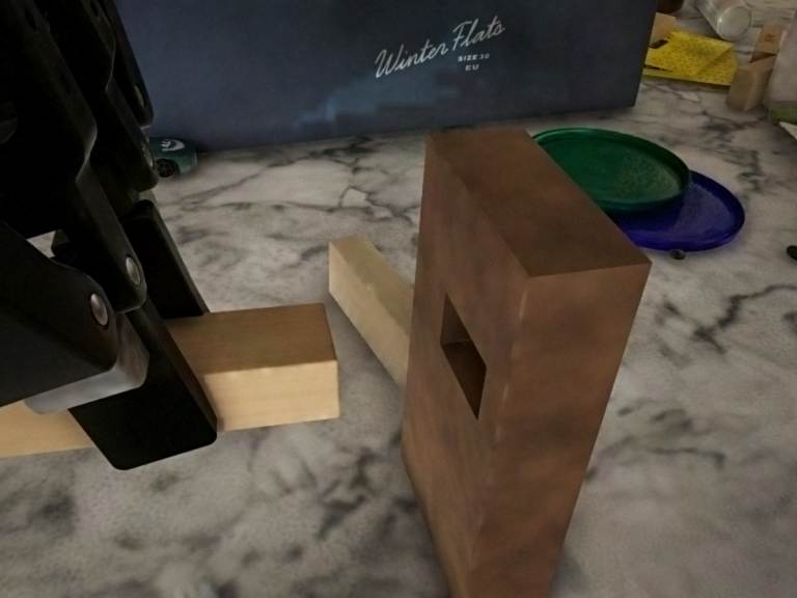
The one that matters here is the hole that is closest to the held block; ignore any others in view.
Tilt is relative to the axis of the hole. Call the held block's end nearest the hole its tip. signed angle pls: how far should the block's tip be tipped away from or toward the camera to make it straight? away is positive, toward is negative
+4°
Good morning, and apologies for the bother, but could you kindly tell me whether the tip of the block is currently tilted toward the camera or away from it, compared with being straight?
Toward
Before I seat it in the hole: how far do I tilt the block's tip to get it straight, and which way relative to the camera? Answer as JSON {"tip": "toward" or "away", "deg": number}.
{"tip": "away", "deg": 4}
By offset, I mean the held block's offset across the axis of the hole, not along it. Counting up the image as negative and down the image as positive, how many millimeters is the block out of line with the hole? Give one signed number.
-3 mm
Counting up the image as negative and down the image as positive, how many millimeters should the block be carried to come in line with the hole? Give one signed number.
+3 mm
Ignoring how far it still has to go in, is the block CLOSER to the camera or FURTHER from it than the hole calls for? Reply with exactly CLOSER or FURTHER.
FURTHER
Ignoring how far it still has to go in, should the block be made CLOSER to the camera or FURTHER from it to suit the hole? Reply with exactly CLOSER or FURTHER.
CLOSER
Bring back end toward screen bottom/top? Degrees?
Toward screen bottom, 2°
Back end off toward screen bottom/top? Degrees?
Toward screen top, 2°
